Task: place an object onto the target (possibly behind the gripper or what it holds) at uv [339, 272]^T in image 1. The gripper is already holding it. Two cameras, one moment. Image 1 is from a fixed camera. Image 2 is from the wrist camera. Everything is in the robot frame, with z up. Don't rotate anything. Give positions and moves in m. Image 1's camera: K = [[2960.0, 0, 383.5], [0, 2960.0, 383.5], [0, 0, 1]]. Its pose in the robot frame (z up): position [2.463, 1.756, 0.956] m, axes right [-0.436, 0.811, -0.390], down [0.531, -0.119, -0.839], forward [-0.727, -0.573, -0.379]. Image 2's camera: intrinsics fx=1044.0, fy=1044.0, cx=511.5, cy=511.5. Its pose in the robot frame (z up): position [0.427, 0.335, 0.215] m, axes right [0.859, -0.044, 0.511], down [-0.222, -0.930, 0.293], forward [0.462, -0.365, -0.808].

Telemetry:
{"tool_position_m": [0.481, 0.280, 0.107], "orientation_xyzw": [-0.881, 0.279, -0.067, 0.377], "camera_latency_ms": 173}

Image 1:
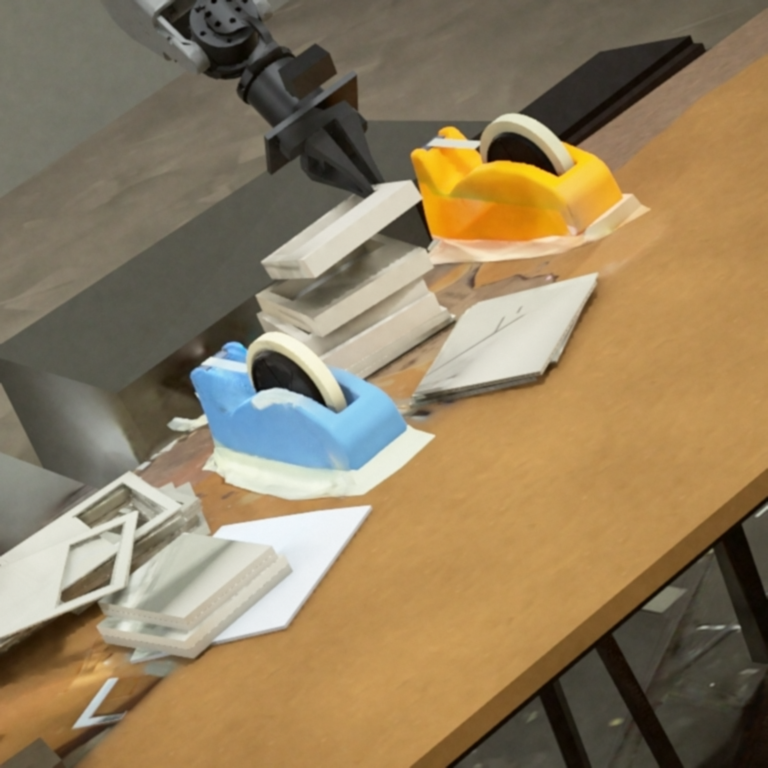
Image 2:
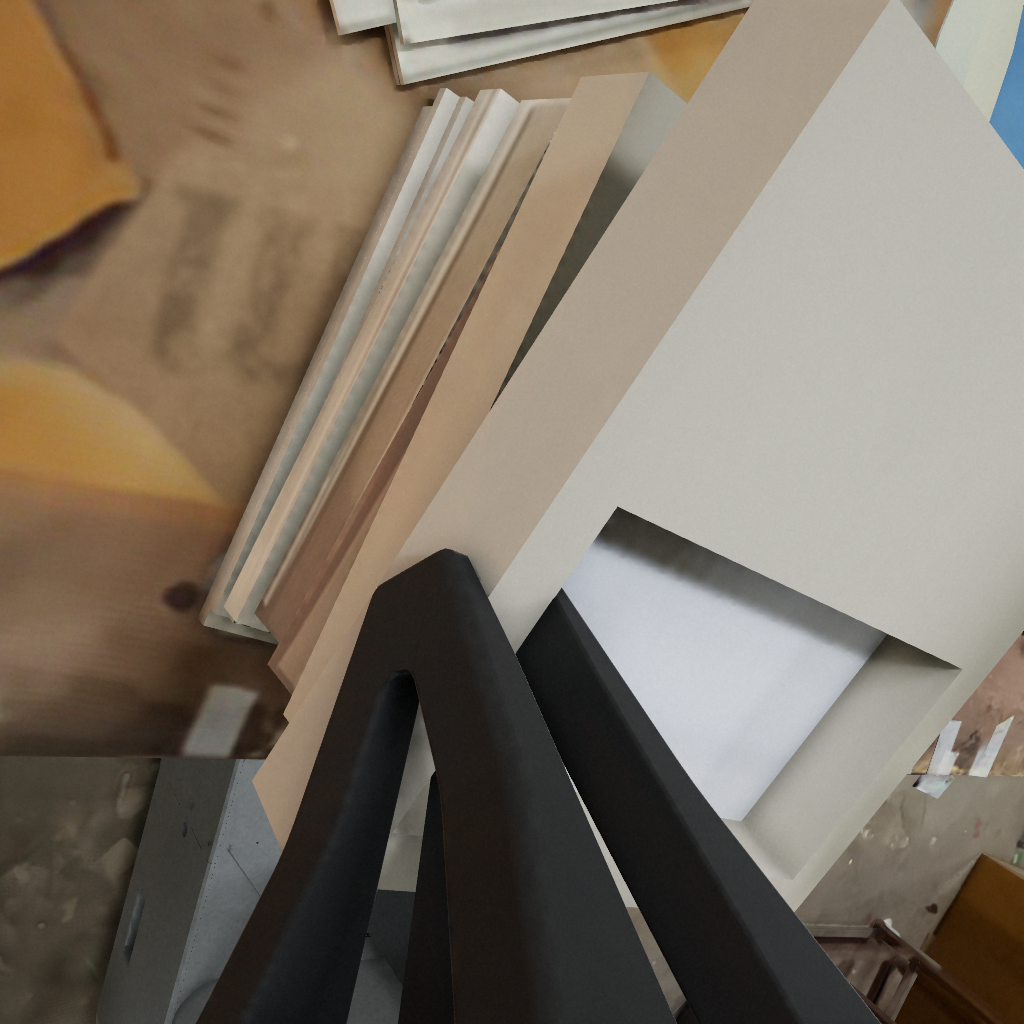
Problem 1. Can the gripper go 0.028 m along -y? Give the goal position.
[0.481, 0.252, 0.107]
